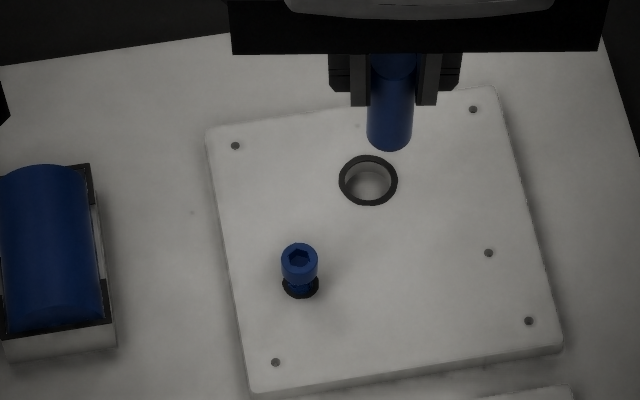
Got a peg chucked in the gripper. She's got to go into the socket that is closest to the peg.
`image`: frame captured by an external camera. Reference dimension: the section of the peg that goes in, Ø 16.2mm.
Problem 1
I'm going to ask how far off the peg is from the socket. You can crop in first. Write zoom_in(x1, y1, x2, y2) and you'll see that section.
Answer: zoom_in(280, 0, 530, 250)
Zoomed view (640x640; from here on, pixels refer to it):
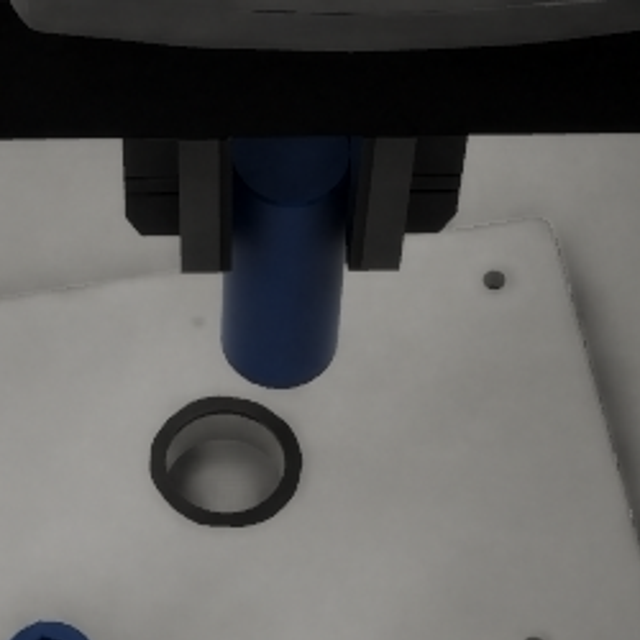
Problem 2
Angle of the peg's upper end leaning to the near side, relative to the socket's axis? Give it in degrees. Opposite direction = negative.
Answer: 4
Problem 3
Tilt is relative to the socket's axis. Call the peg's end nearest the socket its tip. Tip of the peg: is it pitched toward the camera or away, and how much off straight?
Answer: Away, 4°
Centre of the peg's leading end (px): (279, 338)
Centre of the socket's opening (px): (225, 461)
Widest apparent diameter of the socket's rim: 119 px
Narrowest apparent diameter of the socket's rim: 101 px
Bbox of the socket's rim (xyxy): [166, 410, 285, 511]
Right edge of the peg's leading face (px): (337, 341)
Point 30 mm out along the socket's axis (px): (230, 349)
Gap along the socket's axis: 33.7 mm
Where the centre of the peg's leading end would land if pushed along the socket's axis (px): (271, 465)
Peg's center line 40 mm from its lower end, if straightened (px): (288, 174)
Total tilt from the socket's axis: 4°
